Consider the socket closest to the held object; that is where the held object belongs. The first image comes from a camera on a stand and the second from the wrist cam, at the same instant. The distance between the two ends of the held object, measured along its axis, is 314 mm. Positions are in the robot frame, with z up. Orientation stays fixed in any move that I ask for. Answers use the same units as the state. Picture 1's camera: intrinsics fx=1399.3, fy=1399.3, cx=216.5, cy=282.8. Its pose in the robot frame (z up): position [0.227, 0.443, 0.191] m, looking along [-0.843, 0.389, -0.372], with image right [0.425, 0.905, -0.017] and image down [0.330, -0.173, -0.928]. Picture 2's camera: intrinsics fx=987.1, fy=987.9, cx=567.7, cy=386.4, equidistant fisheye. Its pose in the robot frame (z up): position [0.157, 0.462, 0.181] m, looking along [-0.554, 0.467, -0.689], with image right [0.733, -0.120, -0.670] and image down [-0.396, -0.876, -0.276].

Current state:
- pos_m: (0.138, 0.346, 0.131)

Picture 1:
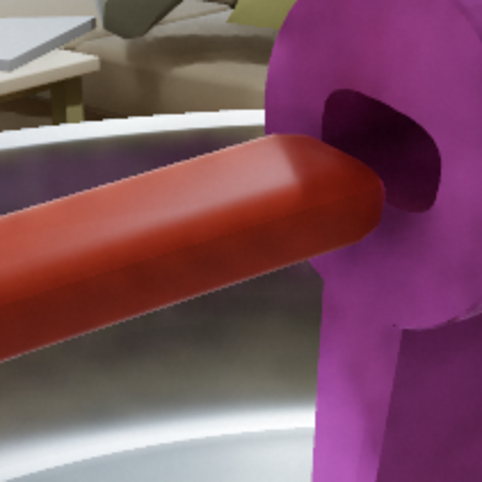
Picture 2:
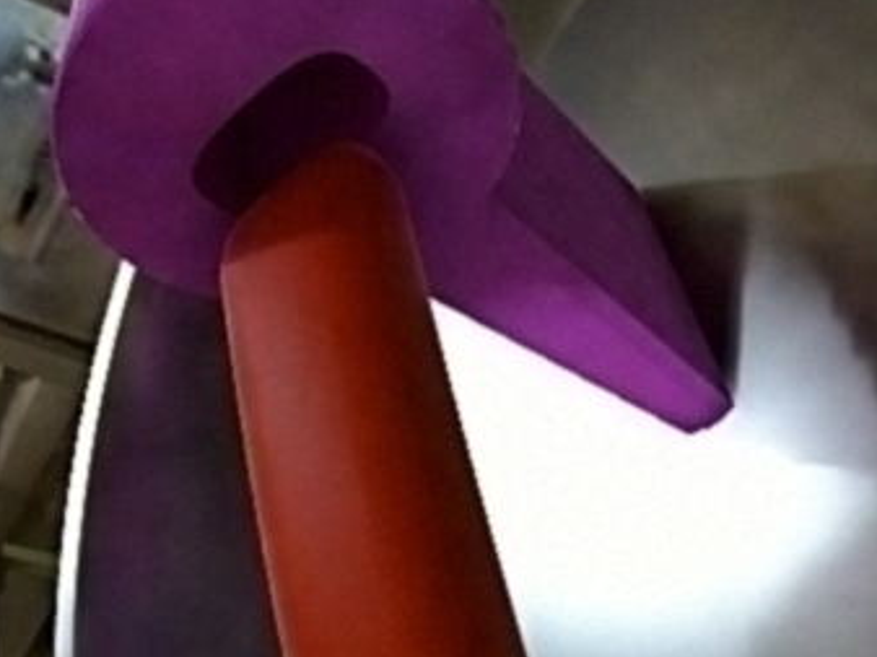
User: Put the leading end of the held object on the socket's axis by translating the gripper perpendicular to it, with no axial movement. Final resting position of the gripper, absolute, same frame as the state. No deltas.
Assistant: (0.141, 0.347, 0.134)
